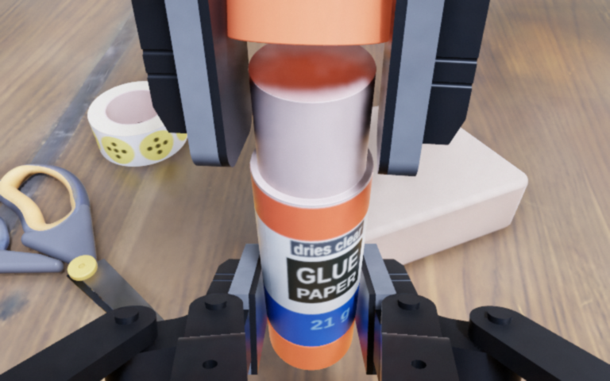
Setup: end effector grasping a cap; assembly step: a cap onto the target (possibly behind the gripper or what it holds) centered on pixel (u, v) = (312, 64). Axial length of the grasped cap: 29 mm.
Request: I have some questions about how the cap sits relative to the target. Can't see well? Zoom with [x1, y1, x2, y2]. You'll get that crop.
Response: [220, 0, 490, 270]
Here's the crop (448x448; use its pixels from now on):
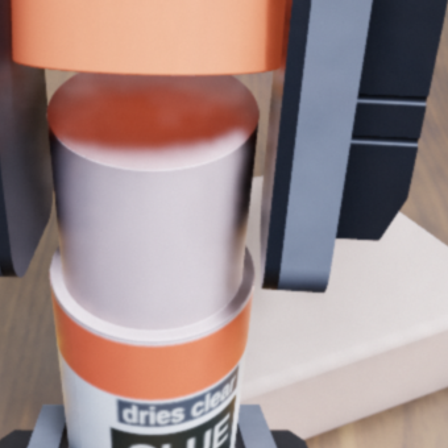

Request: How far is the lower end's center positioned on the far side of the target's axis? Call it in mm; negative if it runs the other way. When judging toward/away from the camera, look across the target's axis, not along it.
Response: -4.4

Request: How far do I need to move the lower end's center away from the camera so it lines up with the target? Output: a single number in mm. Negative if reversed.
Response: 4.4

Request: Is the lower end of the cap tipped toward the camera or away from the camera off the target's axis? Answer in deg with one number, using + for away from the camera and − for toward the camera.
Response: -23.9

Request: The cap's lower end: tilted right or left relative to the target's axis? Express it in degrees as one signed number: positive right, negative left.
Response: -1.5
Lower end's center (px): (146, 62)
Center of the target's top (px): (152, 107)
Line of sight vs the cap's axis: 85.4 deg
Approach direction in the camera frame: [0.01, 0.70, 0.71]
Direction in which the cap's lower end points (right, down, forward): [-0.02, 0.93, 0.37]
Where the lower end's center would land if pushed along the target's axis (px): (146, 129)
